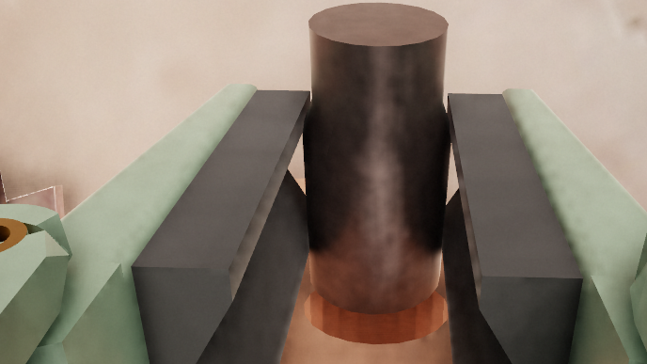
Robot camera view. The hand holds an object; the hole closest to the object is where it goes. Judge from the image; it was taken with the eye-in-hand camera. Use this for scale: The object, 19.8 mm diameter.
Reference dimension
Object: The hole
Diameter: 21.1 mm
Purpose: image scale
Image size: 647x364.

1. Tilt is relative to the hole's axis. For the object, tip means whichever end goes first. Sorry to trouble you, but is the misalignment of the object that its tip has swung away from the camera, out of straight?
Yes

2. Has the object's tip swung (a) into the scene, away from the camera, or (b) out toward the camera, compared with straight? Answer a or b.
a

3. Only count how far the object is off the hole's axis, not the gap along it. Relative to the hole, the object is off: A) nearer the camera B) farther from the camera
B

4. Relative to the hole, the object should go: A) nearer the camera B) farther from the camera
A

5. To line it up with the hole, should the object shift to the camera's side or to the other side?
the camera's side
